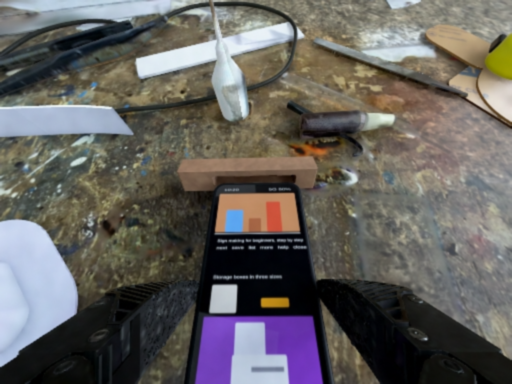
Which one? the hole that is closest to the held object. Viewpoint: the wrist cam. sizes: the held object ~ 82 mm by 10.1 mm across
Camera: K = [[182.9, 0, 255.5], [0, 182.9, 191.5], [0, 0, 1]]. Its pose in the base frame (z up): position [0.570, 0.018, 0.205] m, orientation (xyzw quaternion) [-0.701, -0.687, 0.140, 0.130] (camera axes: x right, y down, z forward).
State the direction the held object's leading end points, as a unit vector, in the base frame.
[-0.98, 0.01, -0.22]
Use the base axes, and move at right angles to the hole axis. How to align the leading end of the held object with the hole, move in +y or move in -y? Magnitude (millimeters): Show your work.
Move right ≈ -2.6 mm, along [0.01, 1.00, -0.02]
Move away from the camera ≈ -0.3 mm, along [0.42, -0.02, -0.91]
y: -2.6 × 1.0 + -0.3 × -0.02 = -2.6 mm
Answer: -y, 2.6 mm
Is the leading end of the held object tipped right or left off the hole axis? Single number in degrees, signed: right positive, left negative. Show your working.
Leading end at (256, 184)
50 mm back along its center line: (257, 233)
If it were straight, that would be at (257, 226)
The difference has a component of 0.3 px left
At about 1.25 px/mm, that's 0.3 / 1.25 = 0.2 mm
Its tail end leans asin(0.2 / 50) = 0° that way
Answer: 0
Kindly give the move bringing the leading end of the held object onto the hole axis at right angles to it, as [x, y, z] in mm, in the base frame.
[-0.2, -2.6, 0.3]
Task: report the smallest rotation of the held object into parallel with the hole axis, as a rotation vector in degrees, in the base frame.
[0, -13, 0]
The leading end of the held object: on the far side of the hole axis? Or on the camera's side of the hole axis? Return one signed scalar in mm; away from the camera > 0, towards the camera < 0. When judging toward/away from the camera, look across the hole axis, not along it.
0.3
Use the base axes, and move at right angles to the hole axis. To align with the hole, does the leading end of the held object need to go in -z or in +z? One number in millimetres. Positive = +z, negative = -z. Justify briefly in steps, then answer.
Move right ≈ -2.6 mm, along [0.01, 1.00, -0.02]
Move away from the camera ≈ -0.3 mm, along [0.42, -0.02, -0.91]
z: -2.6 × -0.02 + -0.3 × -0.91 = 0.3 mm
Answer: 0.3
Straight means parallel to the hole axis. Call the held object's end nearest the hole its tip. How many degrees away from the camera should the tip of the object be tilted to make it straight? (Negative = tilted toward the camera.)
13°
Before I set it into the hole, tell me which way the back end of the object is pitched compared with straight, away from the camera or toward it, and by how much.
Away from the camera by 13°
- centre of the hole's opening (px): (254, 180)
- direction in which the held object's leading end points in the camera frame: [0.00, -0.82, 0.57]
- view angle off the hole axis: 39°
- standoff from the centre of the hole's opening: 7.2 mm
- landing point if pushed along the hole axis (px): (256, 180)
